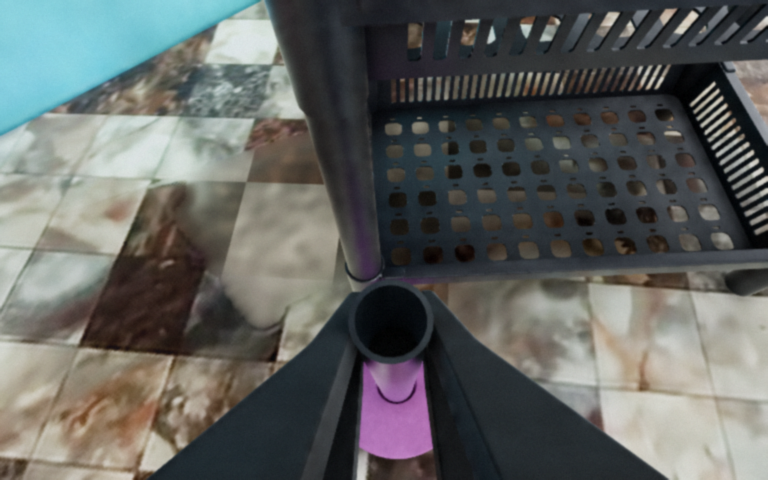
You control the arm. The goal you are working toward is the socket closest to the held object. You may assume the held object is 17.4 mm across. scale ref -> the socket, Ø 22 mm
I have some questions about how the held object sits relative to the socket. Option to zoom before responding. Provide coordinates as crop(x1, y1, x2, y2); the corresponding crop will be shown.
crop(360, 330, 460, 430)
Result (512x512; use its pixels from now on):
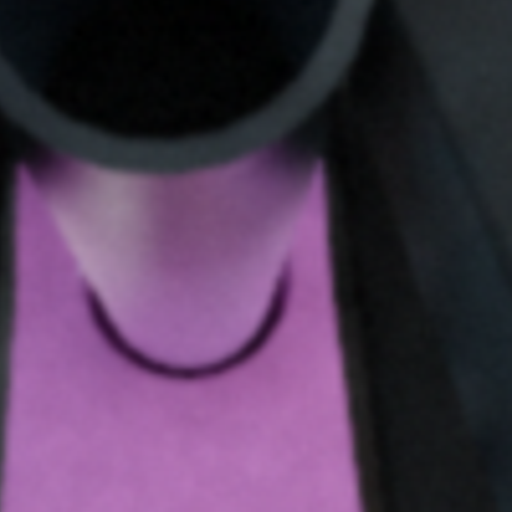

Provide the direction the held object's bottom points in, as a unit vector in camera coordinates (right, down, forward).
[0.04, 0.41, 0.91]

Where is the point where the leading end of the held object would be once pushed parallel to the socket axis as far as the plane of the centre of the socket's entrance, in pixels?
(186, 280)

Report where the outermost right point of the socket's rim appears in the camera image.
(292, 263)

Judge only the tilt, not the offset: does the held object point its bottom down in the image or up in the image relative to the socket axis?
up

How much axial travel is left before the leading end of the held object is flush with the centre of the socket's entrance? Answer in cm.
Unclear when looking along the axis: roughly 0.00 to 0.60 cm. A side view would settle it.

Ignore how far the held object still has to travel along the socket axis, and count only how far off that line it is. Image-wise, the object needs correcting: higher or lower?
Higher

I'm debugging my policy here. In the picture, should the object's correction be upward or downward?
Upward

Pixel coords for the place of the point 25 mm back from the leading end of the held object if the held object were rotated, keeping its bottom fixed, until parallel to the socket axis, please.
(185, 239)

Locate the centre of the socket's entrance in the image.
(185, 264)

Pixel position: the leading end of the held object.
(186, 276)

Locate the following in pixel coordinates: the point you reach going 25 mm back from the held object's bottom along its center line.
(184, 250)

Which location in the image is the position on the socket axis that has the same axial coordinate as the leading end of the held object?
(185, 259)
